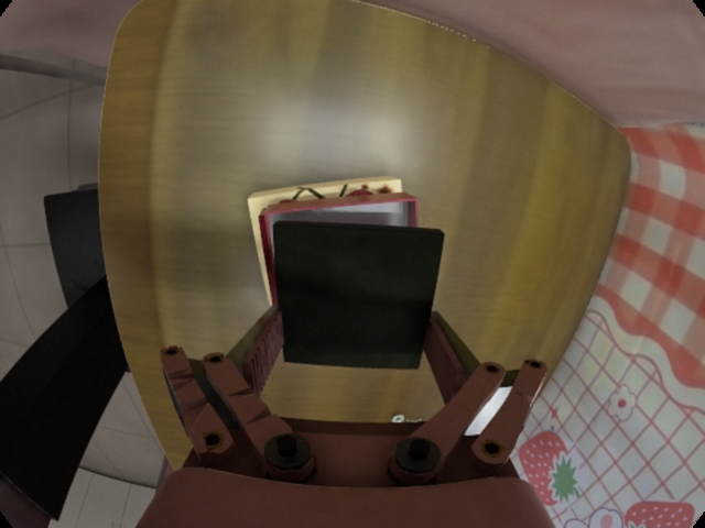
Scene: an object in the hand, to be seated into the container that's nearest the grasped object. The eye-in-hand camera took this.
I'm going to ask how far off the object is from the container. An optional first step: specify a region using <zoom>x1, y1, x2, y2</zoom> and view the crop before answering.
<zoom>210, 140, 490, 420</zoom>
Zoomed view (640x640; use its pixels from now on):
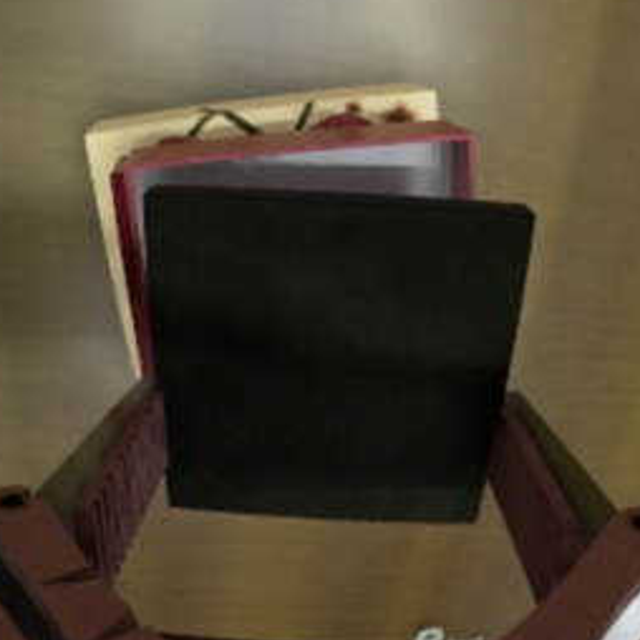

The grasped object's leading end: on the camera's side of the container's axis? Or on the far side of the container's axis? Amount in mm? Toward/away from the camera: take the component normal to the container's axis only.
3.5 mm to the far side

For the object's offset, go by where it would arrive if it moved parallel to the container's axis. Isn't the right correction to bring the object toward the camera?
Yes

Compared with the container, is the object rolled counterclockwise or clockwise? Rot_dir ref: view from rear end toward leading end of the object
clockwise

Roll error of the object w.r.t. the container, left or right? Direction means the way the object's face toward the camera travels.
right

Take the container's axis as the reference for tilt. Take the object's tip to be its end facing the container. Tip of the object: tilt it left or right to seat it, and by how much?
Left by 11.8°

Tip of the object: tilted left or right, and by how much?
Right by 11.8°
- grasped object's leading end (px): [330, 365]
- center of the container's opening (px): [315, 316]
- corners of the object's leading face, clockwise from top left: [152, 183], [527, 203], [472, 504], [174, 488]
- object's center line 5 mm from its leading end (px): [330, 376]
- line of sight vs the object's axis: 30.2 deg
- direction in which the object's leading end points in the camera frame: [0.04, -0.39, 0.92]
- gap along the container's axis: 18.5 mm
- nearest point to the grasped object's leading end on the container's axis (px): [329, 351]
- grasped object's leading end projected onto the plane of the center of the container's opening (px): [317, 329]
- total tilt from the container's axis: 12.3 deg
